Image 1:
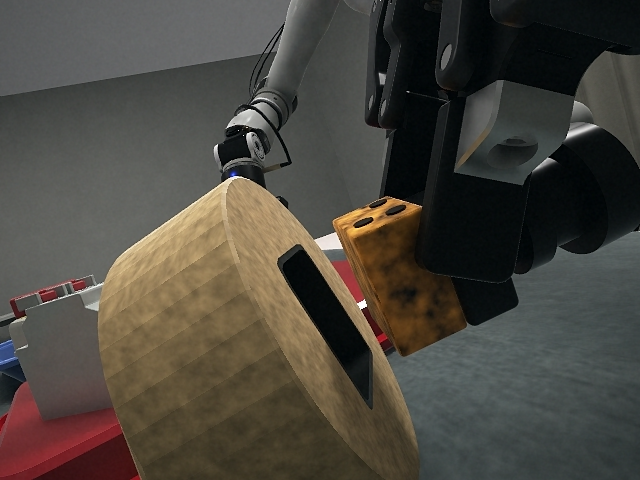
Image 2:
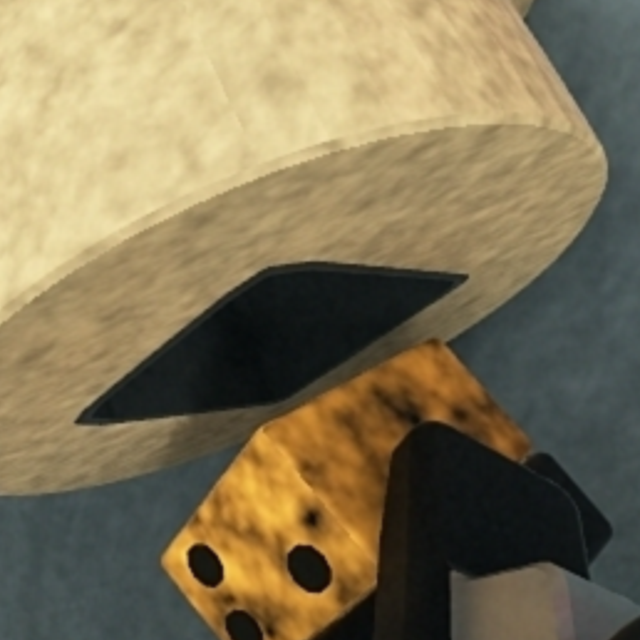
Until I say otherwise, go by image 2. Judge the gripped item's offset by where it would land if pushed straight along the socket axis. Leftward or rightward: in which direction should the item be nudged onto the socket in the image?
Rightward
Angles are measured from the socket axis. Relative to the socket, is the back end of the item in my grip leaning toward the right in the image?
Yes
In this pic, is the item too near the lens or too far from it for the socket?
Too near
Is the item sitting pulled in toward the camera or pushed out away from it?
Pulled in toward the camera, 2 mm.
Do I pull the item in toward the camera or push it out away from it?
Push it out away from the camera, 2 mm.
